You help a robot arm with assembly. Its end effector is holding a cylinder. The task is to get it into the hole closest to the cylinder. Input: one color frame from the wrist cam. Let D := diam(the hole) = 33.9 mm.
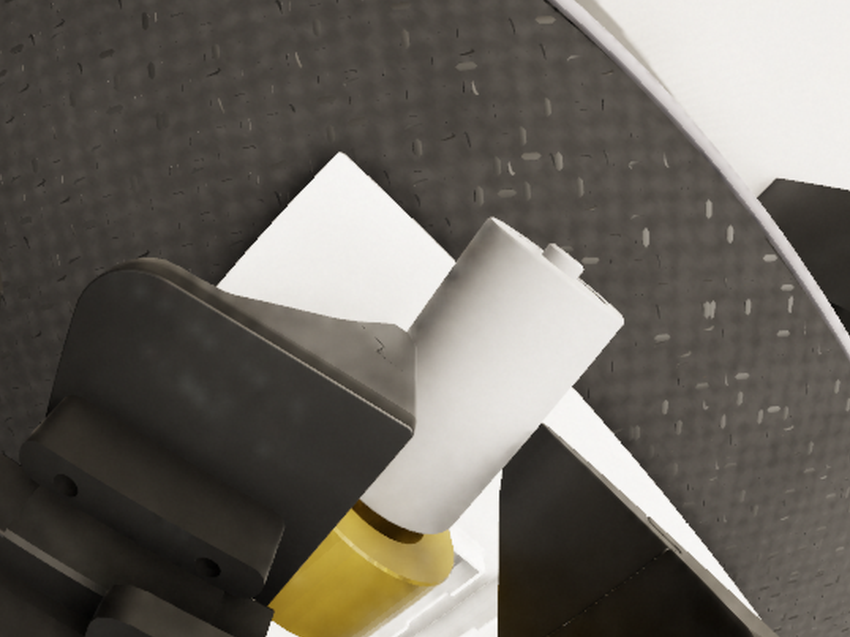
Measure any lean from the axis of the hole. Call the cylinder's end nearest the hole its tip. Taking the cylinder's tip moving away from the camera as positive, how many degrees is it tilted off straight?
7°

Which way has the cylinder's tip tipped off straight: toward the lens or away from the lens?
Away from the lens, by 7°.

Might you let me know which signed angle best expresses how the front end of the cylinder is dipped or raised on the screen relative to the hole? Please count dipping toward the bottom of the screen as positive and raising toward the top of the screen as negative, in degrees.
+10°

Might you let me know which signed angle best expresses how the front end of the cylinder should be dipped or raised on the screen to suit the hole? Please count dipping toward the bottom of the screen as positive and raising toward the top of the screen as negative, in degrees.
-10°

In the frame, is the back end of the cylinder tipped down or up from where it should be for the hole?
up

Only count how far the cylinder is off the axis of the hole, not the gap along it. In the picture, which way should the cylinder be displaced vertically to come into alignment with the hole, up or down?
Up
